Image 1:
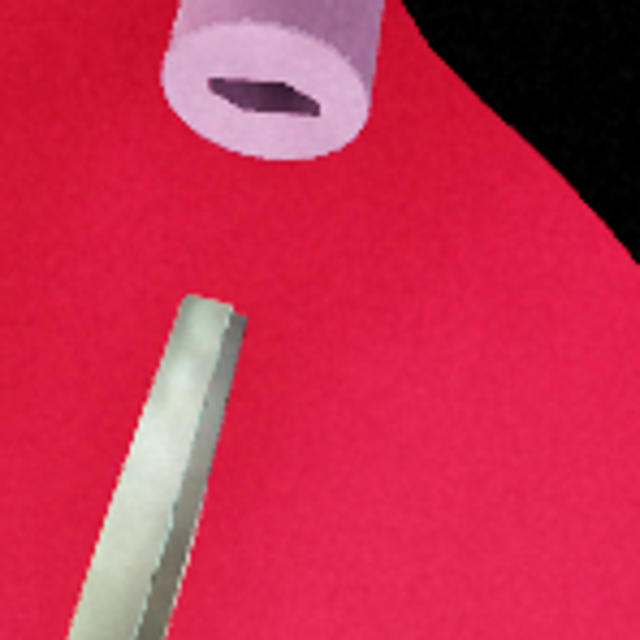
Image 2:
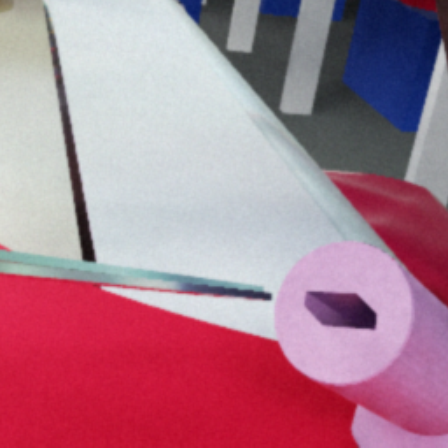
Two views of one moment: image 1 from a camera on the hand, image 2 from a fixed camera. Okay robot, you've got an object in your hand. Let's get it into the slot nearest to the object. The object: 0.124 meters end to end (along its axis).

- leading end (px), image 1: (217, 302)
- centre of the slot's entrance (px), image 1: (264, 96)
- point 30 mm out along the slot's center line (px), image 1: (211, 335)
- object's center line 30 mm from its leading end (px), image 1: (132, 585)
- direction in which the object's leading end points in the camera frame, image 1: [0.29, -0.95, 0.07]
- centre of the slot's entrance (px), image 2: (339, 309)
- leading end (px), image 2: (254, 293)
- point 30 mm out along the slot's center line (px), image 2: (246, 243)
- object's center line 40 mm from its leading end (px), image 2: (21, 265)
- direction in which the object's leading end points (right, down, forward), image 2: [0.72, 0.20, 0.66]
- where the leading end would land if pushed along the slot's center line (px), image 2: (327, 339)
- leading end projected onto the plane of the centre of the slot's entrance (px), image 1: (257, 123)
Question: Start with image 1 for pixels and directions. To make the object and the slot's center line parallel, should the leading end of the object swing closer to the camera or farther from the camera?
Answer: farther
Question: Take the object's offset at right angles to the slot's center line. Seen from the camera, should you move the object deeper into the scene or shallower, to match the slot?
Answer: Shallower
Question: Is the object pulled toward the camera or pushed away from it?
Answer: pushed
